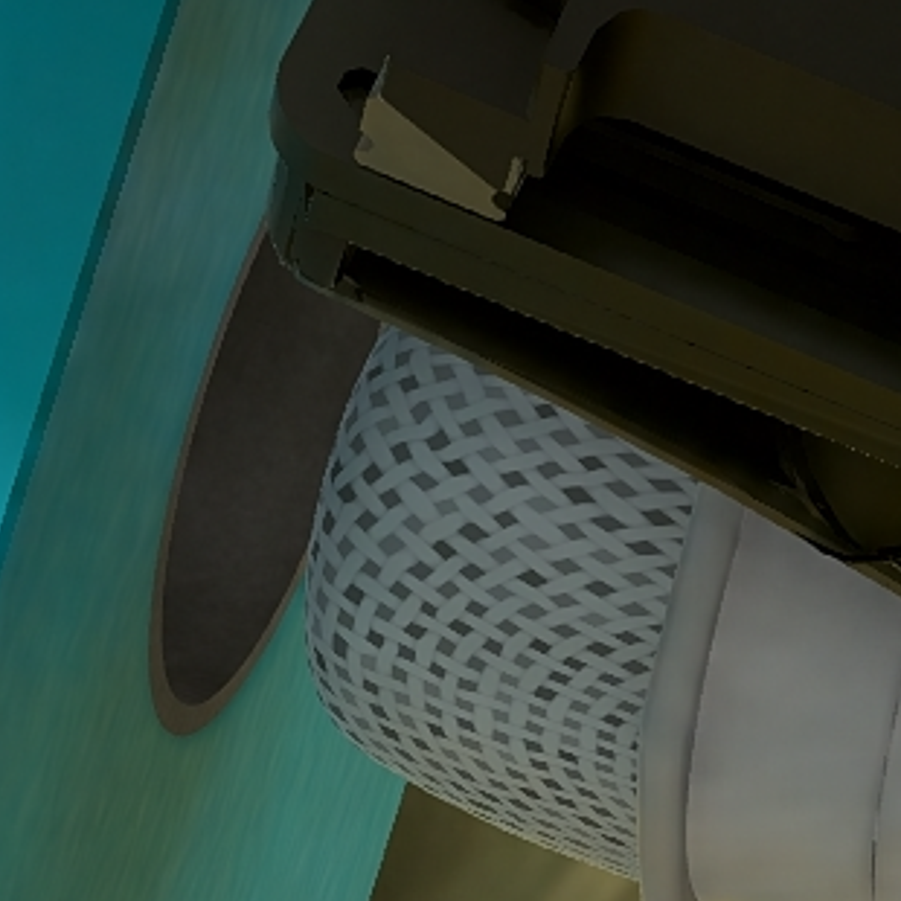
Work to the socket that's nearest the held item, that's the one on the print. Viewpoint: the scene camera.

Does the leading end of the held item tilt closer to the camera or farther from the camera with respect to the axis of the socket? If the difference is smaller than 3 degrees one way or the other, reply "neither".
farther

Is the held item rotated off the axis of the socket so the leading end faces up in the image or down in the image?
down

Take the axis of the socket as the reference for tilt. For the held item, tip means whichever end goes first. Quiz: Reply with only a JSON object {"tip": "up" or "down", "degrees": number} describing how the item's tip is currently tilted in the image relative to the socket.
{"tip": "down", "degrees": 2}

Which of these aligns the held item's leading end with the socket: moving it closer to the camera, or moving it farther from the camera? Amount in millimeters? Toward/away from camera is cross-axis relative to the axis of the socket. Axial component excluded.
farther, 3.6 mm

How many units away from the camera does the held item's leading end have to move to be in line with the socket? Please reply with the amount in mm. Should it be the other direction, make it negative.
3.6
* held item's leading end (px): (364, 482)
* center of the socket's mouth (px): (285, 402)
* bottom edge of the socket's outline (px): (189, 705)
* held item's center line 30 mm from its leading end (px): (747, 586)
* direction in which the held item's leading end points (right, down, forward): [-0.93, -0.25, 0.28]
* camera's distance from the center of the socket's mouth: 43.0 cm
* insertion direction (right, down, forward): [-0.93, -0.29, 0.21]
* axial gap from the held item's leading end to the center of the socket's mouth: 8.5 mm
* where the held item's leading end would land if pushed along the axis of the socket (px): (258, 448)
